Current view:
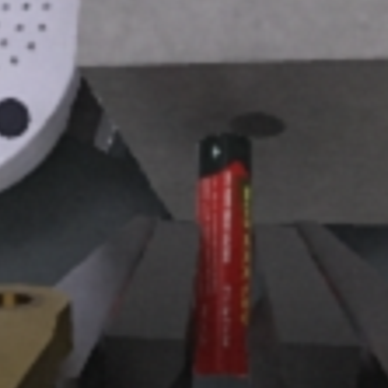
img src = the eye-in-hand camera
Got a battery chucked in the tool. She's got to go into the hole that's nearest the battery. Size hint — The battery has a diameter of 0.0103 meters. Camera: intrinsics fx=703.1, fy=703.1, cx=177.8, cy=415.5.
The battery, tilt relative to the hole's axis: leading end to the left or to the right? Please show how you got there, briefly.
Leading end at [224, 137]
30 mm back along its center line: [222, 299]
If it were straight, that would be at [212, 297]
The difference has a component of 9.3 px to the right
At about 5.4 px/mm, that's 9.3 / 5.4 = 1.7 mm
Its rear end leans asin(1.7 / 30) = 3° that way, so its leading end points to the left
=> Left

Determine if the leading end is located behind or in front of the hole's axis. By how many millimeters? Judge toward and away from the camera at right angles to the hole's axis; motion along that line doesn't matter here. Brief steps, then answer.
Leading end at [224, 137], hole at [256, 125]
Gap along the axis ≈ 5.8 mm
Pushed straight in, it lands at [227, 106]
Its miss has a component of 18.4 px toward the viewer
Scale that way ≈ 2.39 px/mm
Offset = 18.4 / 2.39 = 7.7 mm
=> In front, 7.7 mm

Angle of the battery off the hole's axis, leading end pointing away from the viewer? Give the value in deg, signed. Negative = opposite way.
-3

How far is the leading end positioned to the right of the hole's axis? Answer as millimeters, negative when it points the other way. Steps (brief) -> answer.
Leading end at [224, 137], hole at [256, 125]
Gap along the axis ≈ 5.8 mm
Pushed straight in, it lands at [227, 106]
Its miss has a component of 31.0 px to the left
Scale that way ≈ 5.25 px/mm
Offset = 31.0 / 5.25 = 5.9 mm
=> -5.9

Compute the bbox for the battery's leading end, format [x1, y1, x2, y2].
[197, 126, 252, 147]

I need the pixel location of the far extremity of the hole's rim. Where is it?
[255, 138]

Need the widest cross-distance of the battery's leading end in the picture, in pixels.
55 px

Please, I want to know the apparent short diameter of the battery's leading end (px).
21 px

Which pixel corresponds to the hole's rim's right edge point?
[285, 127]

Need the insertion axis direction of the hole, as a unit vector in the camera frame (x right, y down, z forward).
[0.07, -1.00, 0.03]

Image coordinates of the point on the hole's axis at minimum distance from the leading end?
[254, 155]
